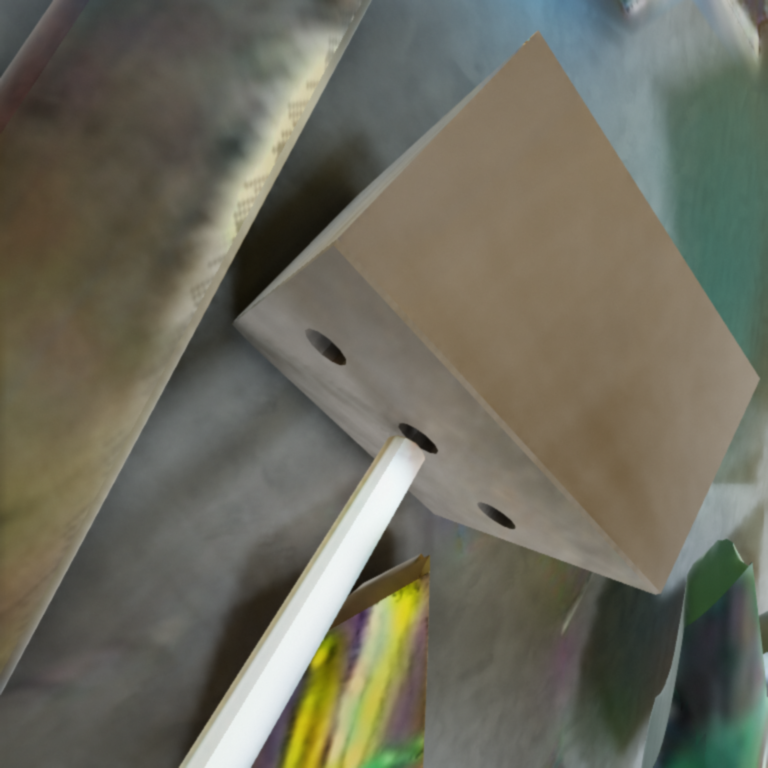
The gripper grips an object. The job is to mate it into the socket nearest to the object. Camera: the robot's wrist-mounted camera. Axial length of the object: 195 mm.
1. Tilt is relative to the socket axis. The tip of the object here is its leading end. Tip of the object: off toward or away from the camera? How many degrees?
Away, 13°
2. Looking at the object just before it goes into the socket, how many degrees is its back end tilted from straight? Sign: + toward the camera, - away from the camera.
+13°
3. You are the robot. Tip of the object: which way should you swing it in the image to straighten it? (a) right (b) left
a
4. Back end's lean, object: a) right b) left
a
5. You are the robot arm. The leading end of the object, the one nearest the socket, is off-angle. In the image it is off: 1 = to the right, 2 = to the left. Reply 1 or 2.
2
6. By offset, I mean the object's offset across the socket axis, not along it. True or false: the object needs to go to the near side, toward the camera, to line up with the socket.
True
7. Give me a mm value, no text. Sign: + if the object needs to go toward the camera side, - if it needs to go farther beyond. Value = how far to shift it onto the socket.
3.2
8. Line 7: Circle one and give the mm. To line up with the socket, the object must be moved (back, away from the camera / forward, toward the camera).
Forward, toward the camera, 3.2 mm
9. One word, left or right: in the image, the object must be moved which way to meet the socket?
right
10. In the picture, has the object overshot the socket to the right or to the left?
It has overshot to the left.
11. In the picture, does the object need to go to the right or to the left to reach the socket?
It needs to go to the right.
